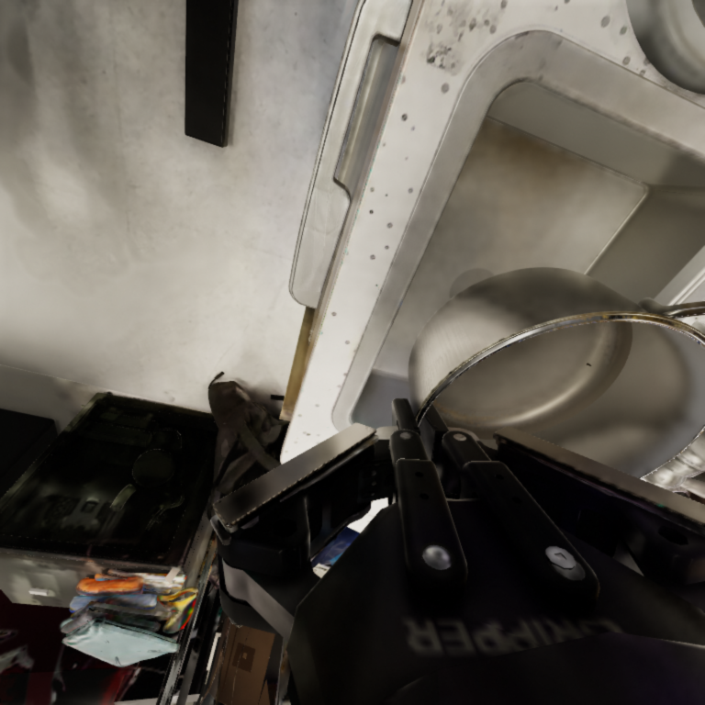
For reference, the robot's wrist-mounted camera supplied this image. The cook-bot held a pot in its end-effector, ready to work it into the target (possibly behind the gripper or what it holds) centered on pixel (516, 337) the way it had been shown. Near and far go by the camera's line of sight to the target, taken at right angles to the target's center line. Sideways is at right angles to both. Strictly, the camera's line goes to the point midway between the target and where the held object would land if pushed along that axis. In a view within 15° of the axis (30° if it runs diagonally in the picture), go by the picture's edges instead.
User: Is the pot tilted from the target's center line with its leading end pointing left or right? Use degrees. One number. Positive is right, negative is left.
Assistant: 1

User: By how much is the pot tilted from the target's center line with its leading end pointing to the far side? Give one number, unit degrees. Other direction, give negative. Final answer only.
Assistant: 0

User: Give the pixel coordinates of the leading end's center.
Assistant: (504,355)

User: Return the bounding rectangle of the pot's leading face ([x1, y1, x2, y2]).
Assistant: [417, 273, 599, 414]

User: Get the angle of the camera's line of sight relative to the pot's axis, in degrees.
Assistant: 44

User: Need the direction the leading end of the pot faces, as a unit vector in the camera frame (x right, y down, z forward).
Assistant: [0.01, -0.60, 0.80]

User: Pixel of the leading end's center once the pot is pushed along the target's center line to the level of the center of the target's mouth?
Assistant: (494,338)

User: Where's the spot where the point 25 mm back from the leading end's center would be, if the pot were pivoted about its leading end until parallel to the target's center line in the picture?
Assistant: (522,382)

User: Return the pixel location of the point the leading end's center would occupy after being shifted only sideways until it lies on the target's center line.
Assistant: (528,354)
